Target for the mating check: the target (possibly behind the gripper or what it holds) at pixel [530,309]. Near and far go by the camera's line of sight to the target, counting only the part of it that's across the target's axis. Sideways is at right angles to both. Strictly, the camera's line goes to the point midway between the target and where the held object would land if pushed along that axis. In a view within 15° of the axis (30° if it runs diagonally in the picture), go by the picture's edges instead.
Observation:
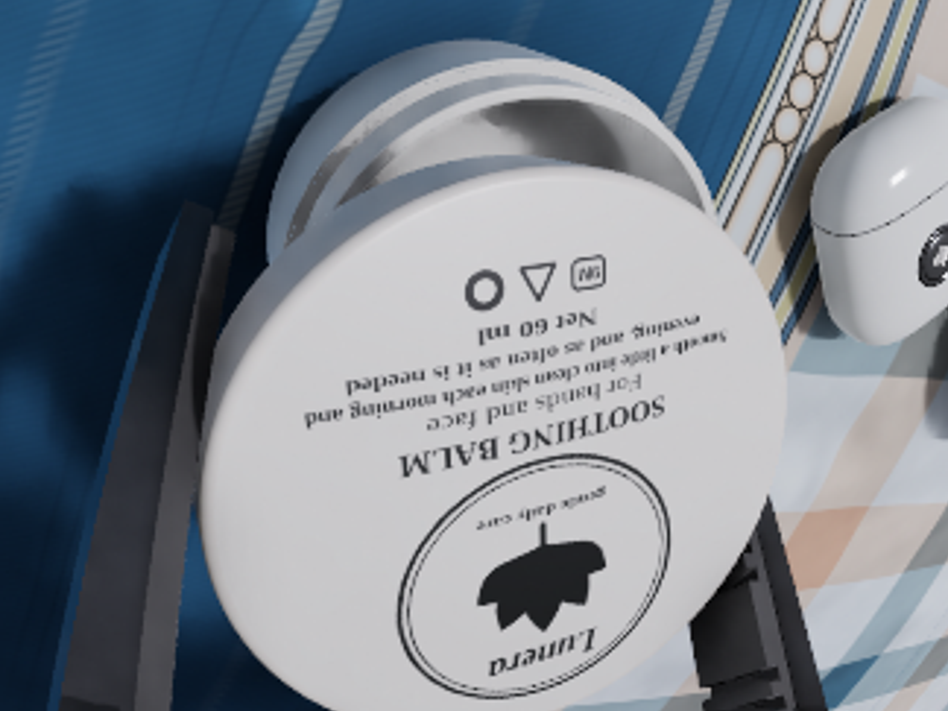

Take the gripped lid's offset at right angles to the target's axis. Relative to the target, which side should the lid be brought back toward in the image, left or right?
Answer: Right
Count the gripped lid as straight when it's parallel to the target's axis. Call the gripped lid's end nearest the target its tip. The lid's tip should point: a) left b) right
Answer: b
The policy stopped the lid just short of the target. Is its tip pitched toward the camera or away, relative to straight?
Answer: Its tip is pitched away from the camera.
